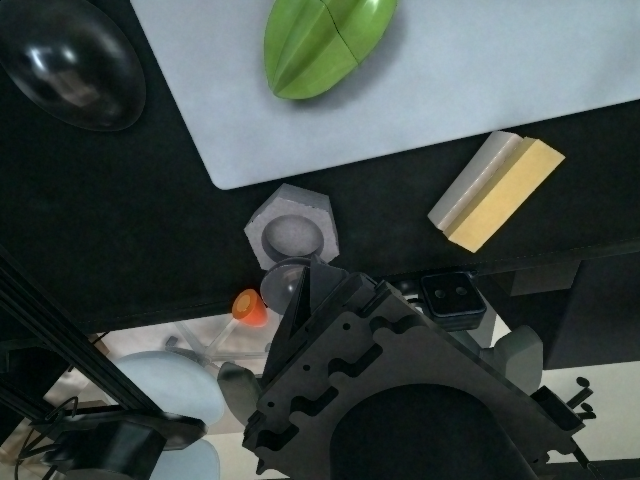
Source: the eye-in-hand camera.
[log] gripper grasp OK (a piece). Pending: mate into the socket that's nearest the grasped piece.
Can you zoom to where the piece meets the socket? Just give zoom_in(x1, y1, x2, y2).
zoom_in(220, 190, 360, 330)
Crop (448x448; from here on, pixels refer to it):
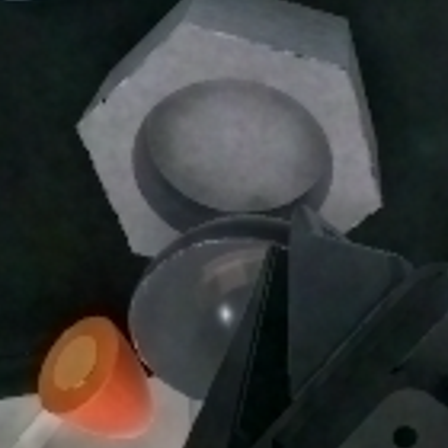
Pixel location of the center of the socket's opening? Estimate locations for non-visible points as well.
(232, 168)
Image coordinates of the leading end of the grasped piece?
(258, 255)
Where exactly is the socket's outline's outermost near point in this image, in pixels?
(247, 78)
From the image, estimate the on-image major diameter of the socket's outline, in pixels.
201 px
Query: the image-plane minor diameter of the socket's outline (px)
167 px
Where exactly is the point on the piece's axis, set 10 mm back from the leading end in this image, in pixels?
(254, 282)
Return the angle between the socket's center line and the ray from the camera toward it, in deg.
32°
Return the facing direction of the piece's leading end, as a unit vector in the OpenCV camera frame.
[0.03, -0.53, 0.85]
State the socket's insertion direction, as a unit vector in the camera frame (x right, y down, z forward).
[0.02, -0.51, 0.86]
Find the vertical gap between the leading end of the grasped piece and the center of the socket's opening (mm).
7.8 mm
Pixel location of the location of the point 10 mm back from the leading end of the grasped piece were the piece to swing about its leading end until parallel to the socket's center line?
(254, 282)
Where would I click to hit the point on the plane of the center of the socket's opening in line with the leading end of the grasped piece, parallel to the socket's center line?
(261, 237)
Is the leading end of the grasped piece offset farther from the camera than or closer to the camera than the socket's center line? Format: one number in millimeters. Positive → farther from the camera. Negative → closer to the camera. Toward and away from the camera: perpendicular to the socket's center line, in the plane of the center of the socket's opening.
18.7
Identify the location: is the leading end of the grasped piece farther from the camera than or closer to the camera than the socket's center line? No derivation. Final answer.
farther
